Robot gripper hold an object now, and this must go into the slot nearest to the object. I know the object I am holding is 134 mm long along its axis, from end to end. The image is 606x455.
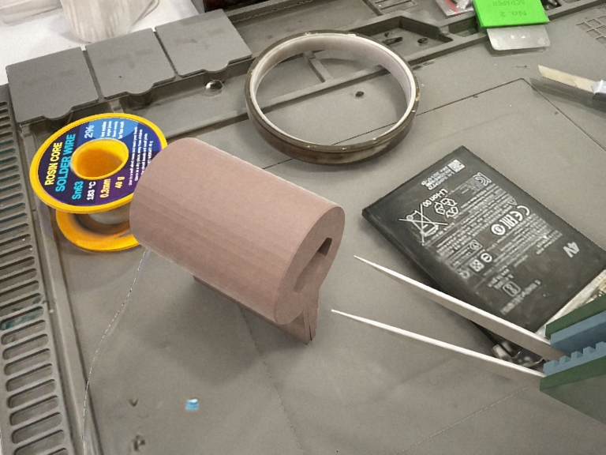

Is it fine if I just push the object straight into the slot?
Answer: No. Tilt the object's rear end 5° toward the bottom of the picture and 11° to the near side, pivoting on its leading end. Then guide it straight in.
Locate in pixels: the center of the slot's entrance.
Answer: [312, 265]
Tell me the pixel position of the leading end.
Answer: [342, 282]
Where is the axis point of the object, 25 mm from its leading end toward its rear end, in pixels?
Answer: [424, 316]
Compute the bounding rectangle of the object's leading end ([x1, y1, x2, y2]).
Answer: [330, 255, 354, 311]
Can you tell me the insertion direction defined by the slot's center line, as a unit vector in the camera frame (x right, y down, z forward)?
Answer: [-0.84, -0.42, 0.33]
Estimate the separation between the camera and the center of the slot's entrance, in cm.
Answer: 15.7 cm
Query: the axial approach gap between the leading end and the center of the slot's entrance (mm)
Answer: 10.4
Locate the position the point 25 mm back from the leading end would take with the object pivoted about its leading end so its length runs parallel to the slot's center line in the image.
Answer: [421, 323]
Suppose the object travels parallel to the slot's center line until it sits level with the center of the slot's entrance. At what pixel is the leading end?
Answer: [312, 266]
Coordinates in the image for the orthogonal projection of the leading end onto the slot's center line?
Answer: [343, 281]
